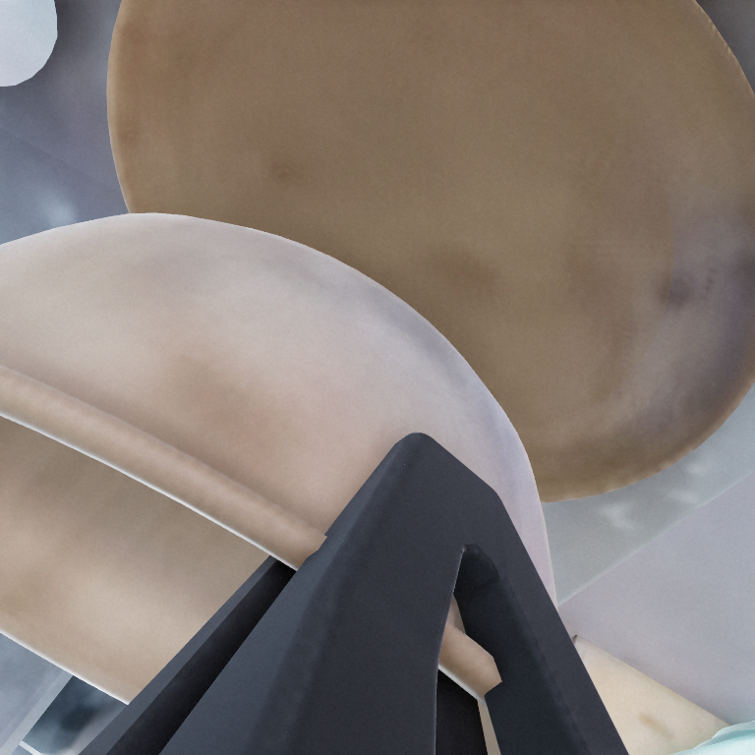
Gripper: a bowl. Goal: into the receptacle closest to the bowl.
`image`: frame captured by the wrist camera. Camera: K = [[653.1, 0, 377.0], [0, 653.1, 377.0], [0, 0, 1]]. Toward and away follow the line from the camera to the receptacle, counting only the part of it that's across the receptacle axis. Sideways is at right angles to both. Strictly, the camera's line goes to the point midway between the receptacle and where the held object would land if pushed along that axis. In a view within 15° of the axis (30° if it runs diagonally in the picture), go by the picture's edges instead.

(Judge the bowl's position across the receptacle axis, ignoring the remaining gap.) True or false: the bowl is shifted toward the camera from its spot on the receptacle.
False

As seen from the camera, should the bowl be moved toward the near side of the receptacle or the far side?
near

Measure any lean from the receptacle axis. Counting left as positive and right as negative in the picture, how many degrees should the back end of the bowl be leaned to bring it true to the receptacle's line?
5°
